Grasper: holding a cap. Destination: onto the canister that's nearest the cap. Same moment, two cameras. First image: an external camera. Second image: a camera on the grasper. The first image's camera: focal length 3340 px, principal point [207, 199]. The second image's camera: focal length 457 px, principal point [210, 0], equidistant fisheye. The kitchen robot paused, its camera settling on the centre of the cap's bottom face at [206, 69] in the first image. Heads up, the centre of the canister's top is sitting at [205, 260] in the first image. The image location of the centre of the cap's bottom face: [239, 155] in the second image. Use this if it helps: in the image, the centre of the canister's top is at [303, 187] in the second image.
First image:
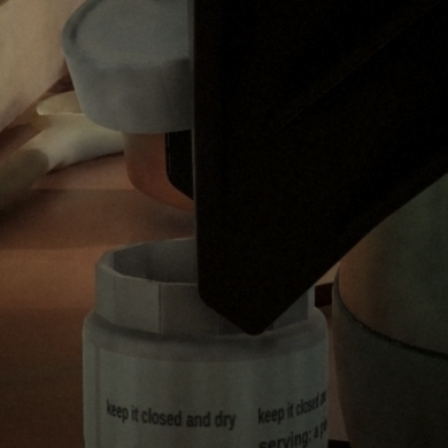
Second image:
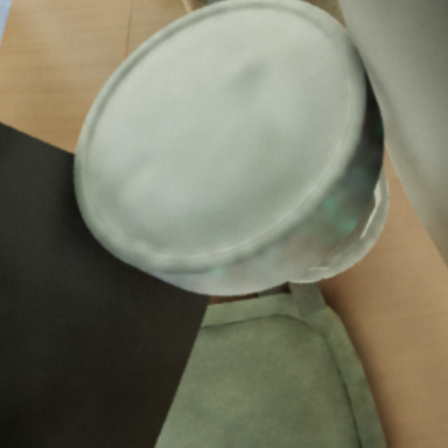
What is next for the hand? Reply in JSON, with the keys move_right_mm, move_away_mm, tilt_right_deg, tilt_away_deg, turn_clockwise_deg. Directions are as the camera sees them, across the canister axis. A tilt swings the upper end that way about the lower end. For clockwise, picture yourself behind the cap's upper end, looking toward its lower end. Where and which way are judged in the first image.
{"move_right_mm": -0.3, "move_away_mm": 9.3, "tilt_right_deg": 15, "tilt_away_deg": 15, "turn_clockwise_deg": 0}
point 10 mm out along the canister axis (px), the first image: [204, 200]
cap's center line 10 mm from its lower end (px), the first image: [189, 14]
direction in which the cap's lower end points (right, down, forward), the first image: [0.26, 0.86, 0.44]
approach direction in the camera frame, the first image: [0.00, 0.98, 0.21]
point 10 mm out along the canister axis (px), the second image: [303, 176]
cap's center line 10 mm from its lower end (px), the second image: [207, 119]
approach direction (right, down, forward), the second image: [0.19, 0.58, 0.79]
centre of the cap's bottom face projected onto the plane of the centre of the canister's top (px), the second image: [260, 197]
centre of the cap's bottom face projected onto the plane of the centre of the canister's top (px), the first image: [207, 273]
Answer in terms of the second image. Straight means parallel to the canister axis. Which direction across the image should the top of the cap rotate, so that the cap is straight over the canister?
Right
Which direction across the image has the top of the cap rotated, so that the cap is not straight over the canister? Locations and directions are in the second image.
Left
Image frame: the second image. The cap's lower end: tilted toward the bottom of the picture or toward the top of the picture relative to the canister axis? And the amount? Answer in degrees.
13.0 deg down
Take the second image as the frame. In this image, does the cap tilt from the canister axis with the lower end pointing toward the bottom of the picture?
yes
